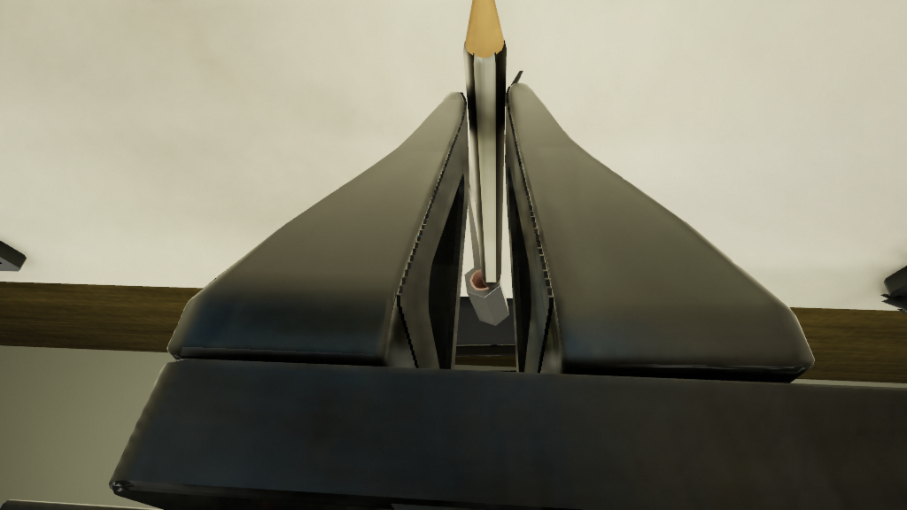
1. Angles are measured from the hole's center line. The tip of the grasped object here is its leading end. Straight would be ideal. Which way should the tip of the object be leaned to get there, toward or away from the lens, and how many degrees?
Toward the lens, 8.0°
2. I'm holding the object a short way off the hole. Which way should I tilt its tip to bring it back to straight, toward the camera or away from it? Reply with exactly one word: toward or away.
toward
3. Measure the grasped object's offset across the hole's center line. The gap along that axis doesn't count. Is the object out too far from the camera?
No
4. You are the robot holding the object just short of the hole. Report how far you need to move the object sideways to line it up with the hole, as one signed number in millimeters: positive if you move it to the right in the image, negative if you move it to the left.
-3.6 mm
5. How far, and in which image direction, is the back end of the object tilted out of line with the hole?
5.7° to the right
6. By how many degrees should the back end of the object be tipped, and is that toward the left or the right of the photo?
5.7°, toward the left.
